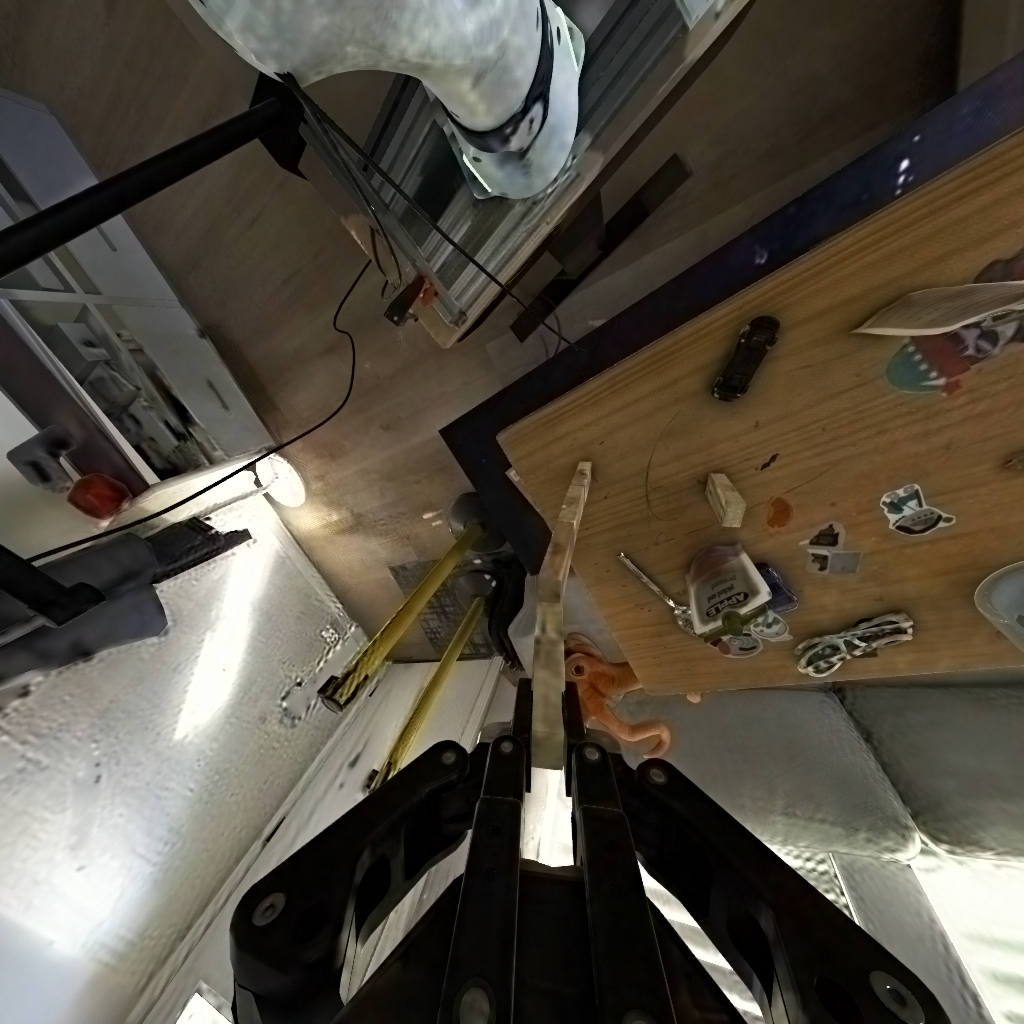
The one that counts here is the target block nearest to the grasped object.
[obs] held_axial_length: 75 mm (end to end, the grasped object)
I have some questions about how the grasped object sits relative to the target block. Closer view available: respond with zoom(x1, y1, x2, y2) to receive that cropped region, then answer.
zoom(400, 490, 660, 750)
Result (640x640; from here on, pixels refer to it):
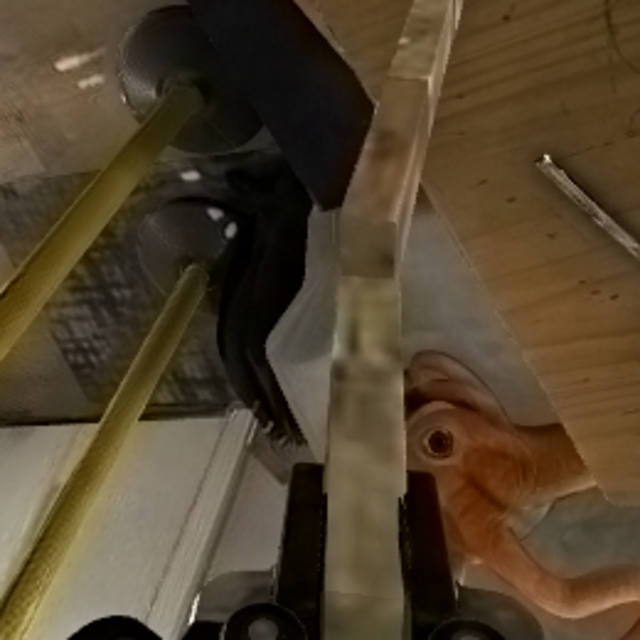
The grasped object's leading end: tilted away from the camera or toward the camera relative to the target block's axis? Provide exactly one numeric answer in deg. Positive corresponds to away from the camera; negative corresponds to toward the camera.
6
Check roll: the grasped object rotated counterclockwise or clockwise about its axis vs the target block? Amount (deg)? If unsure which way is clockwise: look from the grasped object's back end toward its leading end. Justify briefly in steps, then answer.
Across its leading end, its midline runs from (335, 313) to (396, 318)
Matched to the target block, that would run from (335, 315) to (396, 317)
So it's rolled about 3° clockwise
Answer: Clockwise, 3°
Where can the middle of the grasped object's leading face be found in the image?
(365, 316)
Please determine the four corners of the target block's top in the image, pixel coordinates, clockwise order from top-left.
(337, 214), (395, 221), (395, 294), (341, 286)
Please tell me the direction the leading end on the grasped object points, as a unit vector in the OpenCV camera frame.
[0.11, -0.41, 0.91]
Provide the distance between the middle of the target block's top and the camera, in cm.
22.2 cm
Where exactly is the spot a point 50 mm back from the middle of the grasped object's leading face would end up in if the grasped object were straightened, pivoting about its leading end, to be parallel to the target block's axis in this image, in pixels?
(316, 504)
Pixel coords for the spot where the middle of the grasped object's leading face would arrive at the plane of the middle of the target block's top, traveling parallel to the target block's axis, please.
(379, 263)
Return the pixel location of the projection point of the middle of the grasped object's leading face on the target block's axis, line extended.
(352, 306)
